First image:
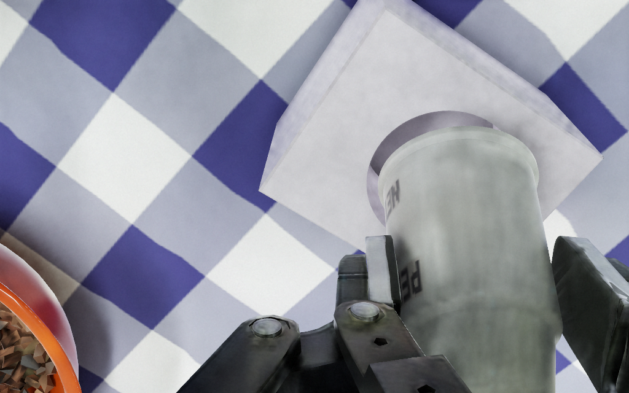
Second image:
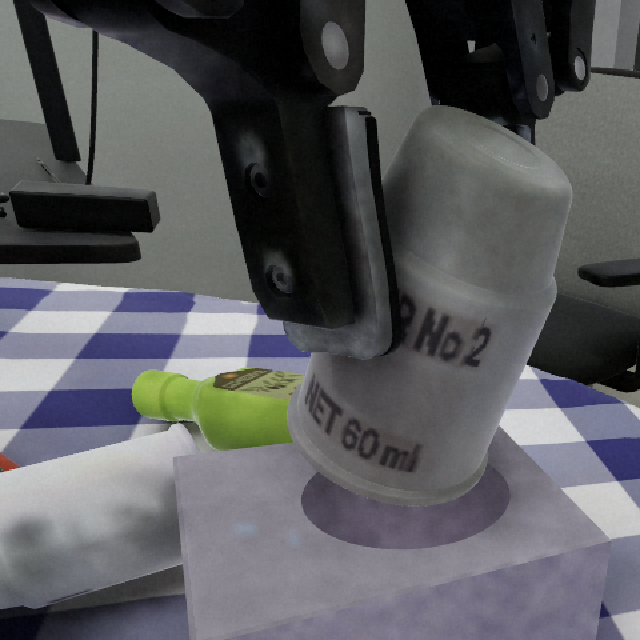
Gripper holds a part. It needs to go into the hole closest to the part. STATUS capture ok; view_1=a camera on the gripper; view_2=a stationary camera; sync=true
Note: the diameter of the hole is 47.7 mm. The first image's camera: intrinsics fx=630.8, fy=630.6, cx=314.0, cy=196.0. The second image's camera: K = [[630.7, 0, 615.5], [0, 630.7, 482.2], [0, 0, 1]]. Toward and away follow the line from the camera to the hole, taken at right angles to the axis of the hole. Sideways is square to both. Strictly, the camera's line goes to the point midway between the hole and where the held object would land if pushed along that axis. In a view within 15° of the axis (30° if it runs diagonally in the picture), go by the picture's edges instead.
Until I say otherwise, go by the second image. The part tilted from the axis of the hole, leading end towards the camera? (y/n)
No
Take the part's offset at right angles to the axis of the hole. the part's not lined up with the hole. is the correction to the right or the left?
to the right
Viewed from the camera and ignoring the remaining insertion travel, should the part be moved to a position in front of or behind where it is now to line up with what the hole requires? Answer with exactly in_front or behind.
in_front
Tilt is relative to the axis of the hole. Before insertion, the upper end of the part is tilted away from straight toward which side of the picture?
Right
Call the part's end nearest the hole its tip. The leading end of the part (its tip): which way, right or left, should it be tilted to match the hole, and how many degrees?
Right, 17°
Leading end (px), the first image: (456, 181)
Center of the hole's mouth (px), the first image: (442, 182)
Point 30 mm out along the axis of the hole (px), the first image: (457, 230)
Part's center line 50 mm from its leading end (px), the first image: (477, 336)
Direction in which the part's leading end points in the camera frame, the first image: [0.04, -0.76, 0.65]
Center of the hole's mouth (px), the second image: (410, 491)
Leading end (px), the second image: (393, 434)
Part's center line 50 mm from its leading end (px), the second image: (463, 248)
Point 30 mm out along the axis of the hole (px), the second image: (407, 373)
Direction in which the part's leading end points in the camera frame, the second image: [-0.47, 0.67, 0.57]
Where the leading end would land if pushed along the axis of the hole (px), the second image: (395, 480)
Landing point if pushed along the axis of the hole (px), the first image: (449, 164)
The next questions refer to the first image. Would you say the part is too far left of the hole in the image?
No
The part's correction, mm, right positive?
-4.0 mm
